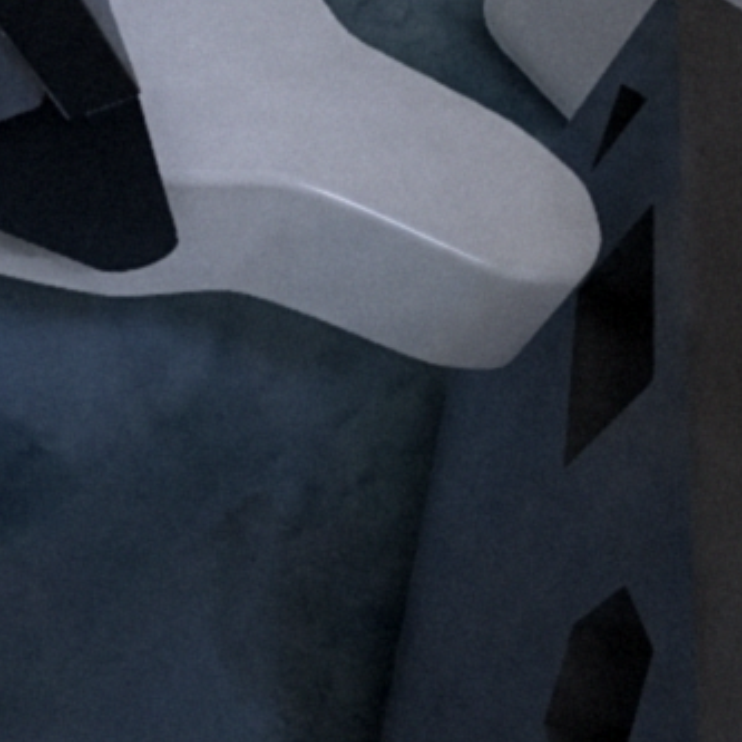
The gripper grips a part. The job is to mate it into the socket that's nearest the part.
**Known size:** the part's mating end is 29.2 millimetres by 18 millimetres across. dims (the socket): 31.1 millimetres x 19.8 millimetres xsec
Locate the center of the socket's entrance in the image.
[610, 330]
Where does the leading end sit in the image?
[567, 283]
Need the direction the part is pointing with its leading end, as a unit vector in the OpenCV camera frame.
[0.85, 0.41, 0.34]
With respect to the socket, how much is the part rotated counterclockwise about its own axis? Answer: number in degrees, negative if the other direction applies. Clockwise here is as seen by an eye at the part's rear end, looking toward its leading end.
1
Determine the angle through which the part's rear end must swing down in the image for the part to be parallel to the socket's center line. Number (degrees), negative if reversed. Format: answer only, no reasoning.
1
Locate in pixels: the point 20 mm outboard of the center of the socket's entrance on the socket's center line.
[468, 265]
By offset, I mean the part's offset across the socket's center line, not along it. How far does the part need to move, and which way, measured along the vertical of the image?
3 mm toward the bottom
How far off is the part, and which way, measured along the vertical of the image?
3 mm toward the top
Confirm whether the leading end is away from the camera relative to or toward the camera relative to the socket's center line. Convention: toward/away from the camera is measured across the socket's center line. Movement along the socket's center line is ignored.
Away
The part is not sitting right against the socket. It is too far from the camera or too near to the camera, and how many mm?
Too far from the camera, by 6 mm.
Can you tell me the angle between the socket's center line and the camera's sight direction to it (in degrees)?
69 degrees
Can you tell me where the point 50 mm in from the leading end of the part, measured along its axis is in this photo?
[190, 98]
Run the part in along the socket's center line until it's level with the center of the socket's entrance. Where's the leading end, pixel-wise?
[605, 300]
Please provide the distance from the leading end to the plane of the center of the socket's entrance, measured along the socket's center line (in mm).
6 mm
